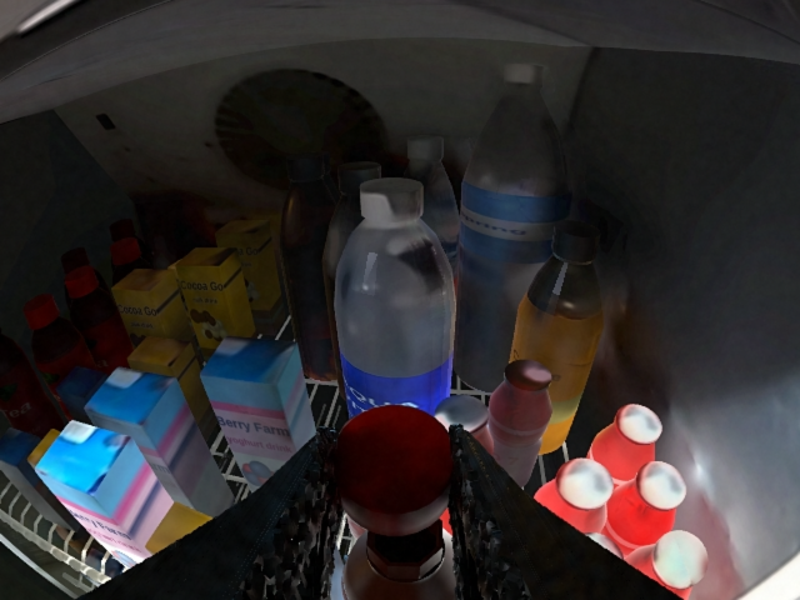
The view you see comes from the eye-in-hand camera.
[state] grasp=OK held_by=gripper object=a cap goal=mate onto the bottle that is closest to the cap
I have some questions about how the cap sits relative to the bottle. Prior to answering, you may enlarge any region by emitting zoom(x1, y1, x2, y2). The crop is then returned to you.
zoom(240, 350, 490, 600)
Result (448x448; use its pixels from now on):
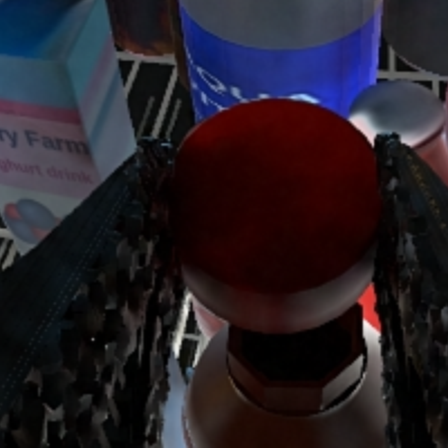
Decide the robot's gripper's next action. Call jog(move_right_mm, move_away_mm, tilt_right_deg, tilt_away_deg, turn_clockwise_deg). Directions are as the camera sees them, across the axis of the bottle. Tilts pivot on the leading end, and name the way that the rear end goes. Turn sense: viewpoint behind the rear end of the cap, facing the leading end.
jog(2.3, -1.8, 0, 12, 0)
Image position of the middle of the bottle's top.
[295, 327]
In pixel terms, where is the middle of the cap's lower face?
[277, 233]
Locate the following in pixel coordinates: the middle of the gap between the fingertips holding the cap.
[276, 174]
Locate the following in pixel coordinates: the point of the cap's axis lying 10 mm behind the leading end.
[276, 205]
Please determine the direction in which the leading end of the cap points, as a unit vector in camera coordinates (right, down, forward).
[0.01, 0.74, 0.68]
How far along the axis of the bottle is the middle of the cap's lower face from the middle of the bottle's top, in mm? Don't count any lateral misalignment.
27.8 mm
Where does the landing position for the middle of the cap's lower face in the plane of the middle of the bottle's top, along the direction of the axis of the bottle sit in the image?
[281, 319]
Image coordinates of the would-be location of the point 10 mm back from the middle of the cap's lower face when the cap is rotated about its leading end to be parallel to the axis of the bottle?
[275, 192]
